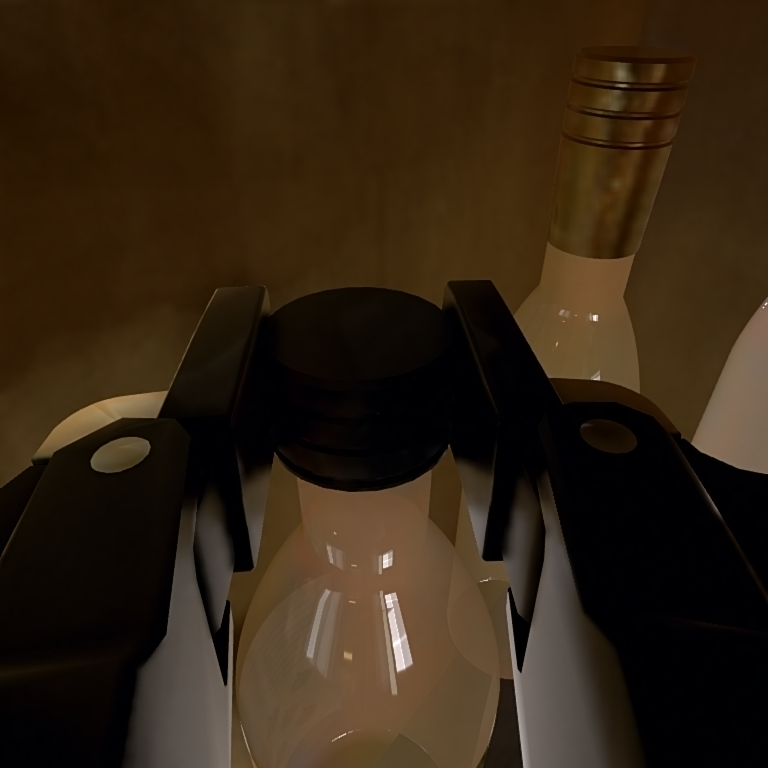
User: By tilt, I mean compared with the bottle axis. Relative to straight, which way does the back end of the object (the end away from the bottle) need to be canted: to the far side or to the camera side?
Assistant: Camera side

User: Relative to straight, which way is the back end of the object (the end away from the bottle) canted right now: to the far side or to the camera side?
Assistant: Far side

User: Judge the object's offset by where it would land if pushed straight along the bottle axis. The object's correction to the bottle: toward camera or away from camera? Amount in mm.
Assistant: Away from camera, 5 mm.
